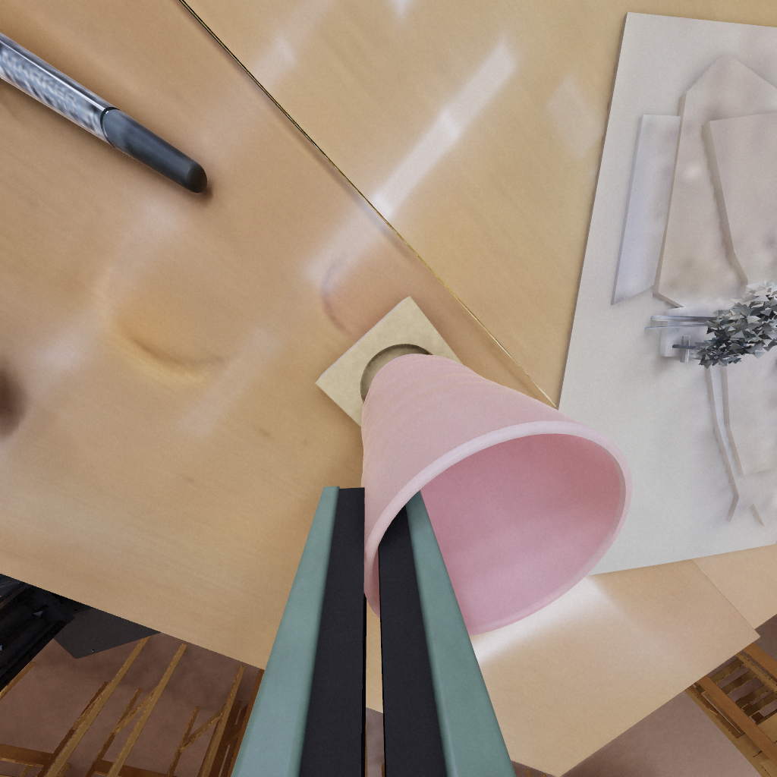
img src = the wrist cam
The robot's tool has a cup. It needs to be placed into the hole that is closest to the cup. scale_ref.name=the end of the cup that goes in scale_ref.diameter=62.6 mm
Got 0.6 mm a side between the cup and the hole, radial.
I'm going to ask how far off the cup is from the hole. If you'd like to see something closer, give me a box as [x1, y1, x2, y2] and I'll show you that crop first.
[280, 290, 580, 590]
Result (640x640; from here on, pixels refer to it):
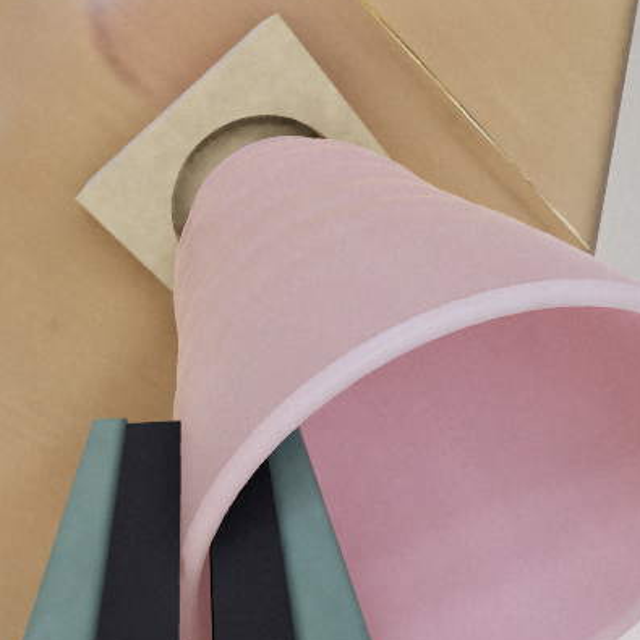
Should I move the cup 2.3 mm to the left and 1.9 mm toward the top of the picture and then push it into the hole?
No. Swing the cup's back end 4 degrees to the left and 5 degrees toward the top of the picture, pivoting on its leading end. Then make that move, and slide it straight in.
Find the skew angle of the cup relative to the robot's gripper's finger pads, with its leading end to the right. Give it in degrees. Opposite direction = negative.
-7
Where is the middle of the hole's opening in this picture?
(264, 208)
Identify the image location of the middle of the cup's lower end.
(281, 228)
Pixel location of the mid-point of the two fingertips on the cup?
(196, 484)
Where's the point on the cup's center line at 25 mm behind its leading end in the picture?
(307, 264)
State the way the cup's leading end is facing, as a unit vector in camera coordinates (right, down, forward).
[-0.19, -0.35, 0.92]
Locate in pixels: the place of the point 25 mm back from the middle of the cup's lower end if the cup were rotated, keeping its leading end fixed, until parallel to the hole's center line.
(301, 256)
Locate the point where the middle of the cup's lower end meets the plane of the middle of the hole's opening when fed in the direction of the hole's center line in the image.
(270, 213)
